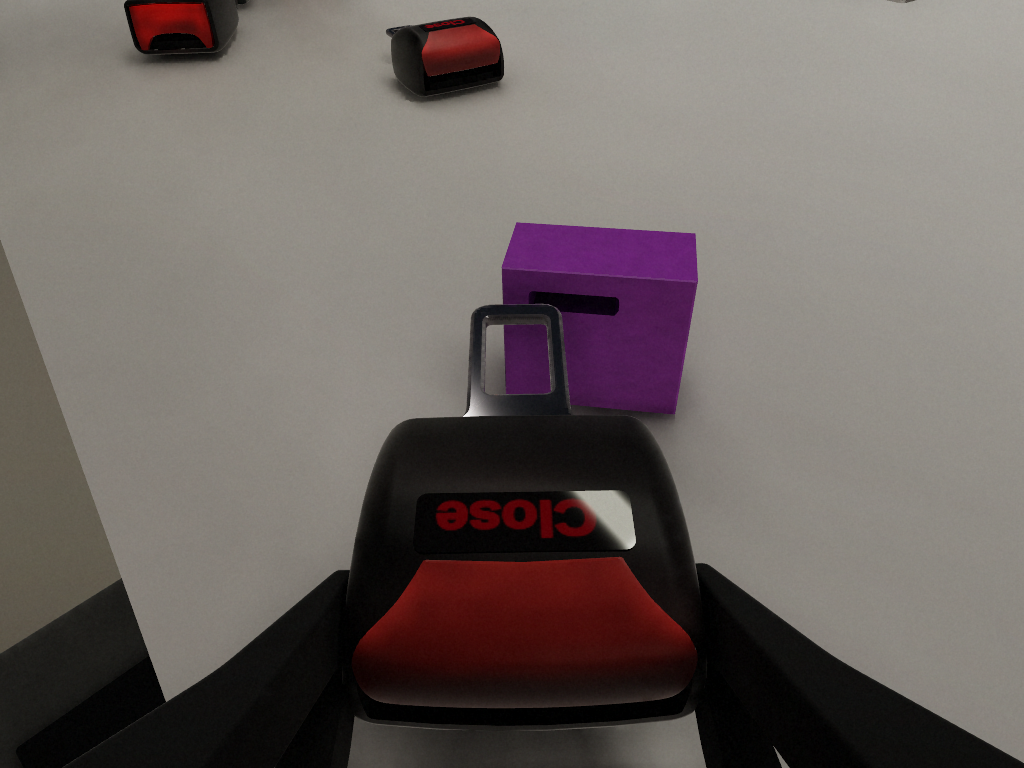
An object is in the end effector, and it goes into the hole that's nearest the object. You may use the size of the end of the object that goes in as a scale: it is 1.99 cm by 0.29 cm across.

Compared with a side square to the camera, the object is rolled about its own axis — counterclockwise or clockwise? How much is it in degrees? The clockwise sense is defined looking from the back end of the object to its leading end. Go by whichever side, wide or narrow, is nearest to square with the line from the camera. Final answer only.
Clockwise, 1°

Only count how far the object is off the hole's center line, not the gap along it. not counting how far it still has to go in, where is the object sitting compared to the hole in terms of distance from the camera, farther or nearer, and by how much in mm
nearer, 8.1 mm

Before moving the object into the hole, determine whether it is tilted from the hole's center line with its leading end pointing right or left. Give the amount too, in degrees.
Left, 10°

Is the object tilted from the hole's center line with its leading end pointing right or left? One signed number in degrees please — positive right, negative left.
-10

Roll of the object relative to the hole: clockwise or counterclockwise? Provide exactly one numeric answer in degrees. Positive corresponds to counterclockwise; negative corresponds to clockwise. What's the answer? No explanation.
-1

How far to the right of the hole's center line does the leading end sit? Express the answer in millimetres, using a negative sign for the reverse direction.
-12.9

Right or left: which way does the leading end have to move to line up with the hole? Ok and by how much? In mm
Right, 12.9 mm

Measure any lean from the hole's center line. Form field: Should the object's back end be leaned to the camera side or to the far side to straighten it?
The back end should be leaned 2° to the camera side.

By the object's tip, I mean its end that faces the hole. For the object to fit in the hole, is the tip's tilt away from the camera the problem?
No
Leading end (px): (516, 307)
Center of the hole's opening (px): (573, 303)
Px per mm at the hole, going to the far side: 3.4
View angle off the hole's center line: 34°
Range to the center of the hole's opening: 18.3 cm
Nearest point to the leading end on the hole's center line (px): (565, 348)
